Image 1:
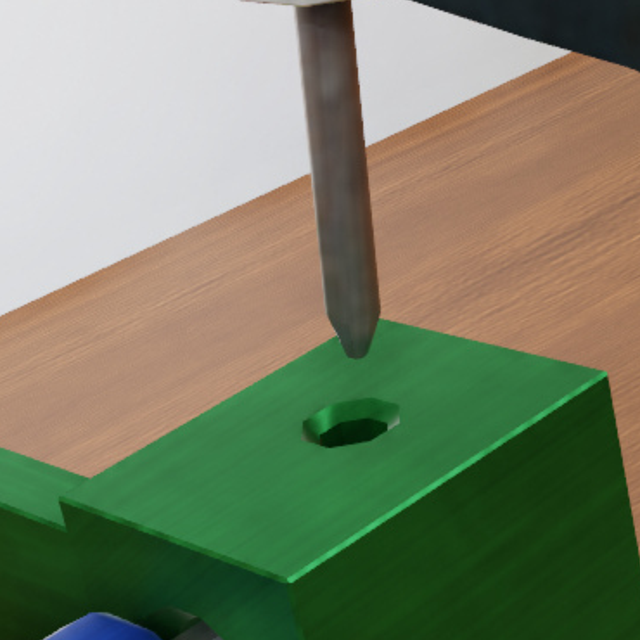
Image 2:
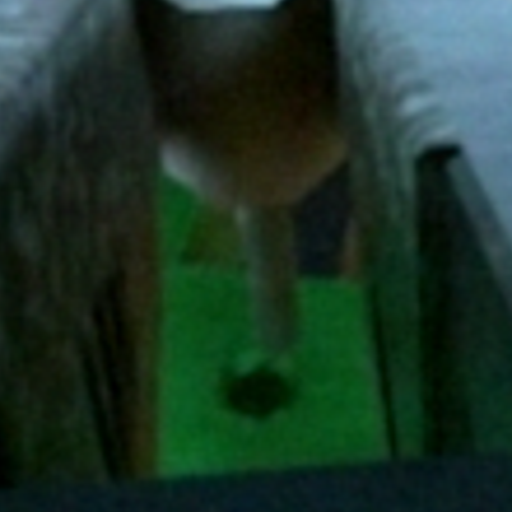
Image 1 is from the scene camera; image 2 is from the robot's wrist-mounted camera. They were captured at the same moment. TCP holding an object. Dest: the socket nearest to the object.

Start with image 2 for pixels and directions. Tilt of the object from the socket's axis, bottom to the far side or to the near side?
Far side
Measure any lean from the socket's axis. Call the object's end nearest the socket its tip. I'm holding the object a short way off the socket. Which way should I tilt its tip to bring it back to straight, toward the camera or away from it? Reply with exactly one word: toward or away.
toward
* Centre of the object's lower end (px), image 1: (357, 356)
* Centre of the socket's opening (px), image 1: (350, 422)
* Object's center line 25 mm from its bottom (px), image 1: (328, 64)
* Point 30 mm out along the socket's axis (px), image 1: (273, 74)
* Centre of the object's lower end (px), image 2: (282, 353)
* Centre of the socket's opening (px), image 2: (257, 386)
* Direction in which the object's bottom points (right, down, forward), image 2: [0.07, 0.63, 0.77]
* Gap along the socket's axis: 5 mm
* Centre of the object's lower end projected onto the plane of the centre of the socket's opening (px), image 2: (287, 382)
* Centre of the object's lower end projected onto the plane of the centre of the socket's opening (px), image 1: (368, 405)
